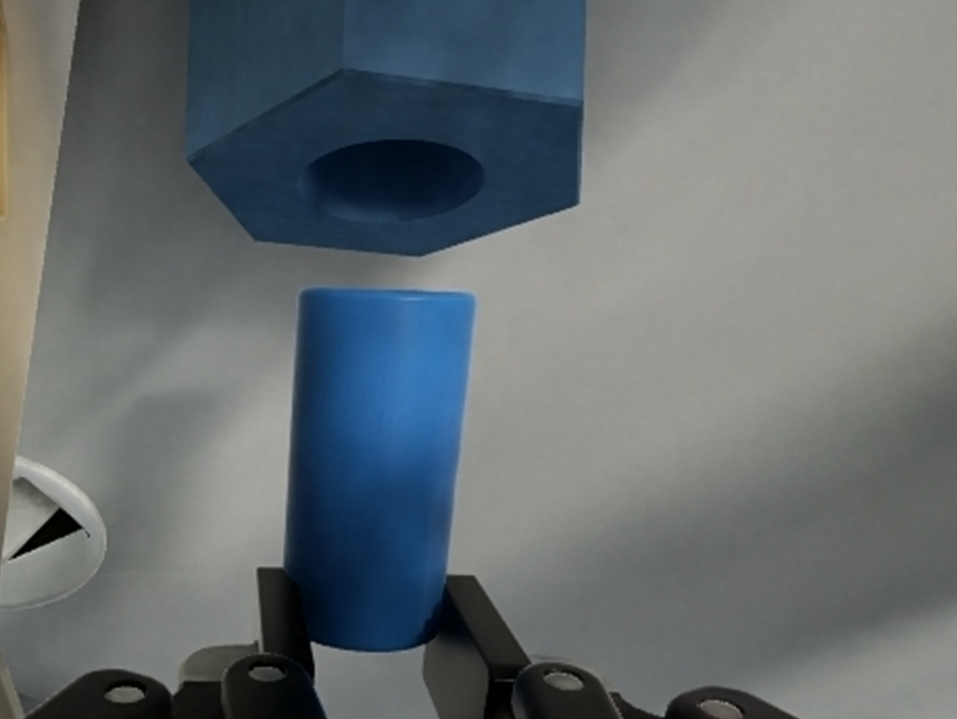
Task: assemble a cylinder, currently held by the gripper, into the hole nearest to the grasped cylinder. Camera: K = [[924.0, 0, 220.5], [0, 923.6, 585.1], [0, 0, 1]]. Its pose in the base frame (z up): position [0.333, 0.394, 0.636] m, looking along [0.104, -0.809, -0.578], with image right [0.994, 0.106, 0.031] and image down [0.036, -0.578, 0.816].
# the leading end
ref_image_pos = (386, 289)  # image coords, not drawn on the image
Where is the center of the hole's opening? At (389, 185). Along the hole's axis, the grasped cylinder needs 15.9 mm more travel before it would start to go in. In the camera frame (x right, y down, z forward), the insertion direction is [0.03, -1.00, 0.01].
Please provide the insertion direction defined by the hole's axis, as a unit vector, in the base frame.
[0.00, 0.57, -0.82]
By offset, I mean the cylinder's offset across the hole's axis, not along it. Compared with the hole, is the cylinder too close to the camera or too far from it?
Too far
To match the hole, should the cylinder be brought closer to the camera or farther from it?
Closer
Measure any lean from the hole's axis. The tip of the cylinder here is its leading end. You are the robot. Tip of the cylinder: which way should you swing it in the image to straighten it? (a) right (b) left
b
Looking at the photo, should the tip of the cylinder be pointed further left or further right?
It should be pointed further left.
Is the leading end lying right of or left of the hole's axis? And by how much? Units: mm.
0 mm
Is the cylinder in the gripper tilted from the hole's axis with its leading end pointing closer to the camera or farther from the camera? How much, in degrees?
closer, 19 degrees
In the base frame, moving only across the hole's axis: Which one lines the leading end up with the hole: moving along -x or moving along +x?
-x
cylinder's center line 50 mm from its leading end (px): (362, 584)
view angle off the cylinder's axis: 90 degrees
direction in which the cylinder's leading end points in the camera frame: [0.03, -0.95, -0.31]
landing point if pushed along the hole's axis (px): (390, 191)
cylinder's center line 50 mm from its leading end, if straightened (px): (376, 600)
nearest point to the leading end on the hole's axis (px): (386, 284)
